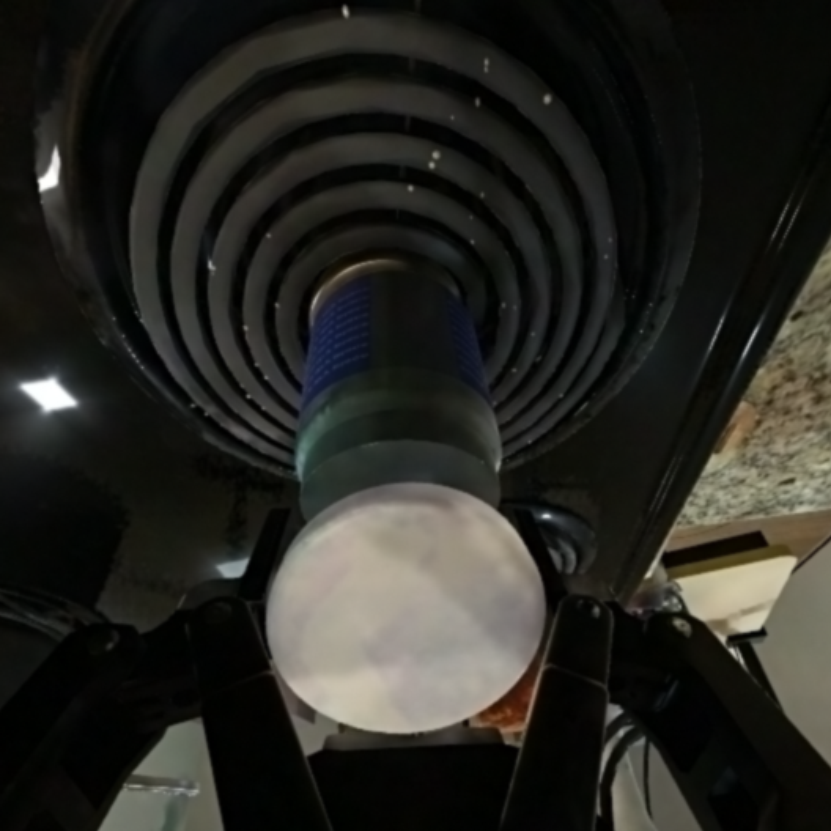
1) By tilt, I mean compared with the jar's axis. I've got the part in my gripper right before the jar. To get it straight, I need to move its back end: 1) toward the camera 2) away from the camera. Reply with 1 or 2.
2
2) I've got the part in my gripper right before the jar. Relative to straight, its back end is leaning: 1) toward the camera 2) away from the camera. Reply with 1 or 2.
1
